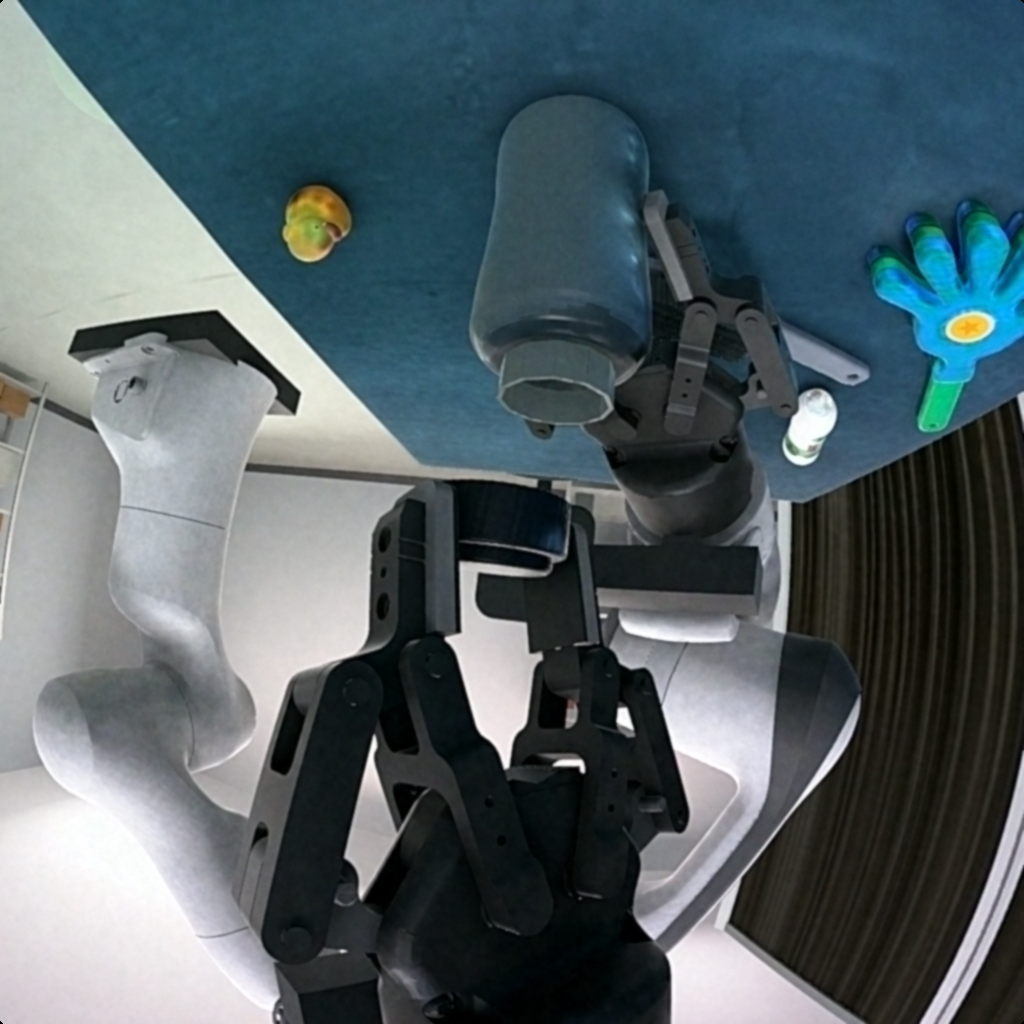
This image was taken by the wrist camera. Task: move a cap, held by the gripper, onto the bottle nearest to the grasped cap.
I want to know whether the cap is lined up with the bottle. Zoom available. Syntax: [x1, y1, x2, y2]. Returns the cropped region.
[310, 290, 690, 670]
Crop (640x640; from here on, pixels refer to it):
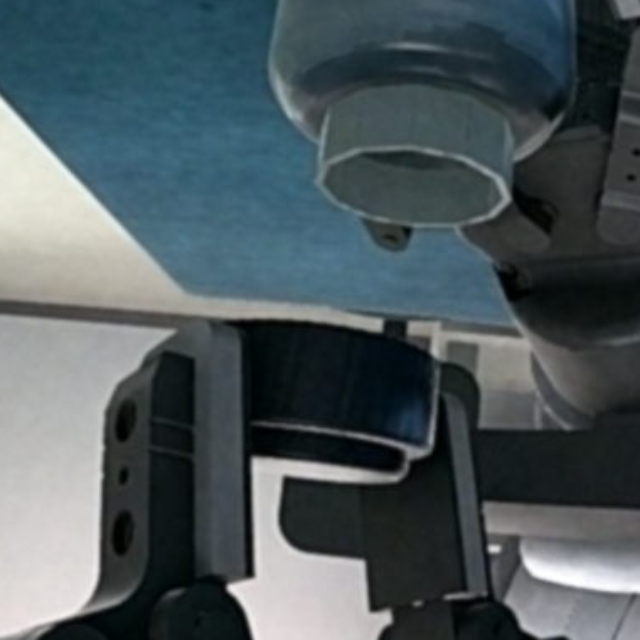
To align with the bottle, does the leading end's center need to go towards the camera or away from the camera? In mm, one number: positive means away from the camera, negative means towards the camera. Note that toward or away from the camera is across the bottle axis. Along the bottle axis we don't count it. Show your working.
Leading end at (316, 351), bottle at (411, 190)
Gap along the axis ≈ 32.2 mm
Pushed straight on, it lands at (338, 175)
Its miss has a component of 6.9 px towards the camera
Scale that way ≈ 2.23 px/mm
Offset = 6.9 / 2.23 = 3.1 mm
Answer: 3.1
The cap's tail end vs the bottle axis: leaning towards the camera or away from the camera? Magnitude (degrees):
Towards, 1 degree
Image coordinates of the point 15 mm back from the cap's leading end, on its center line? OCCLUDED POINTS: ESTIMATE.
(304, 439)
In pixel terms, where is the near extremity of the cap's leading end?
(313, 317)
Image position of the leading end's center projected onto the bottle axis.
(393, 363)
